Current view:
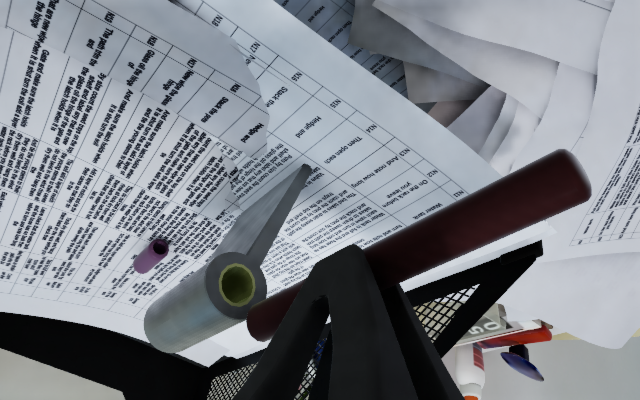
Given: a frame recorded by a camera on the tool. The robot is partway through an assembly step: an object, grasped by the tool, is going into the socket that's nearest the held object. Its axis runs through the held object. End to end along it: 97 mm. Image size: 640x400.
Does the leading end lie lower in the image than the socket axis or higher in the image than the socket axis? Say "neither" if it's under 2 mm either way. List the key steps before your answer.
Leading end at (257,324), socket at (237,284)
Gap along the axis ≈ 7.1 mm
Pushed straight in, it lands at (245,329)
Its miss has a component of 43.6 px toward the bottom of the picture
Scale that way ≈ 3.2 px/mm
Offset = 43.6 / 3.2 = 13.6 mm
=> Lower
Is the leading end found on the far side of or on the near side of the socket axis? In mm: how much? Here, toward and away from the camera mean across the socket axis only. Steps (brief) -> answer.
Leading end at (257,324), socket at (237,284)
Gap along the axis ≈ 7.1 mm
Pushed straight in, it lands at (245,329)
Its miss has a component of 12.4 px to the near side
Scale that way ≈ 2.76 px/mm
Offset = 12.4 / 2.76 = 4.5 mm
=> 4.5 mm to the near side
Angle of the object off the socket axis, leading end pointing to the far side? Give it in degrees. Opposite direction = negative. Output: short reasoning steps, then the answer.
If it were straight, the object would be seen about 33° from end-on
It's seen about 43° from end-on
Its tail end leans 43 - 33 = 10° to the far side, so its leading end points to the near side
=> -10
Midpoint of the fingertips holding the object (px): (354,265)
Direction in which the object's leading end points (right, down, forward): [-0.70, 0.44, 0.56]
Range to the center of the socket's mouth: 16.1 cm
